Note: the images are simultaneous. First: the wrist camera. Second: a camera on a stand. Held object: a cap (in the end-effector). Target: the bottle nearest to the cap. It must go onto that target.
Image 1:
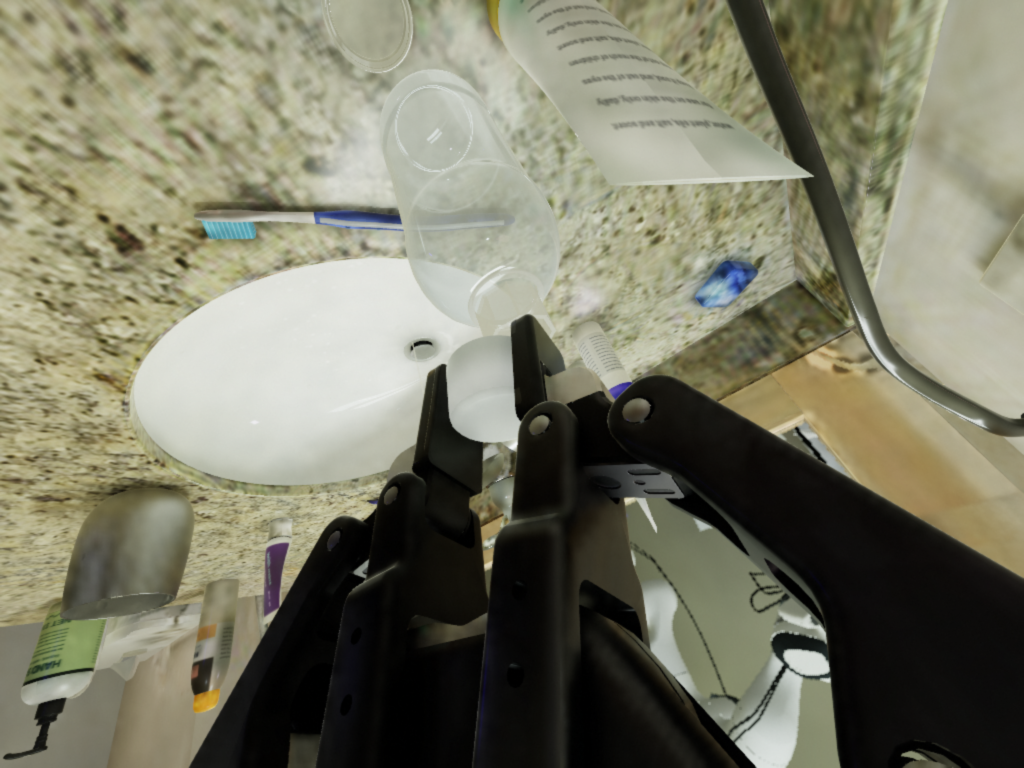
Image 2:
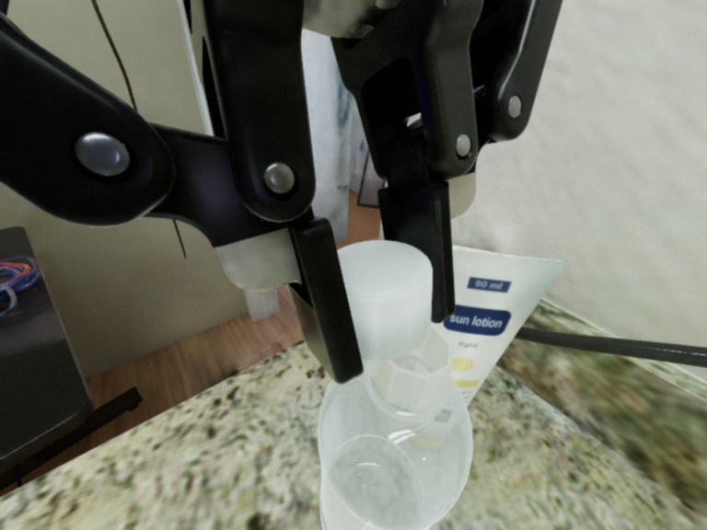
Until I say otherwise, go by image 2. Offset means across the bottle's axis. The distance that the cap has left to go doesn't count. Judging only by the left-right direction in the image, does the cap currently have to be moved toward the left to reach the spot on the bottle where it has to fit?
No

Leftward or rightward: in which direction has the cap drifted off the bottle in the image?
Leftward

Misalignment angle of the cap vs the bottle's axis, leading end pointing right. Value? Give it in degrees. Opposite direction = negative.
9.3

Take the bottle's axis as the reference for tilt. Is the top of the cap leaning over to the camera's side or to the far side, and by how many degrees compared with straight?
To the far side, 1.8 degrees.

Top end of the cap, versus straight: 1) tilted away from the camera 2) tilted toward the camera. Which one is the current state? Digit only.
1

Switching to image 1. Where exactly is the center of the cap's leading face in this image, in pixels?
(493,368)

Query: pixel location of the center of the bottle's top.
(522,340)

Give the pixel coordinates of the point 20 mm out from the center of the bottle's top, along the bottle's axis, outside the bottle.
(541,388)

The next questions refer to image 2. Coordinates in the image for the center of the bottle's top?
(415,344)

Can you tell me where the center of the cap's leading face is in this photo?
(377,319)

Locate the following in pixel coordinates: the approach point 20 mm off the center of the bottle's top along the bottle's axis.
(429,293)

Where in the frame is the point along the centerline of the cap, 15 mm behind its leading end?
(374,274)

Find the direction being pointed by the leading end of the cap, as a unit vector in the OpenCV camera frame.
[0.10, 0.87, 0.49]

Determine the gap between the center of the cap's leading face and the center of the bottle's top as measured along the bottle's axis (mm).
9 mm

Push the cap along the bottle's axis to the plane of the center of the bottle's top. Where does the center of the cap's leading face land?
(374,340)

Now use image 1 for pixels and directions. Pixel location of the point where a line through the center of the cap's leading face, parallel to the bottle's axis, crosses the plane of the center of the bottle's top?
(486,346)

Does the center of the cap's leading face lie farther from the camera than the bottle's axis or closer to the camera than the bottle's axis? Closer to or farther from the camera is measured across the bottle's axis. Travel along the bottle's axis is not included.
closer

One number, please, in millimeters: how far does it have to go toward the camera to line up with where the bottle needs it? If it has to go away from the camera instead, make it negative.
-3 mm
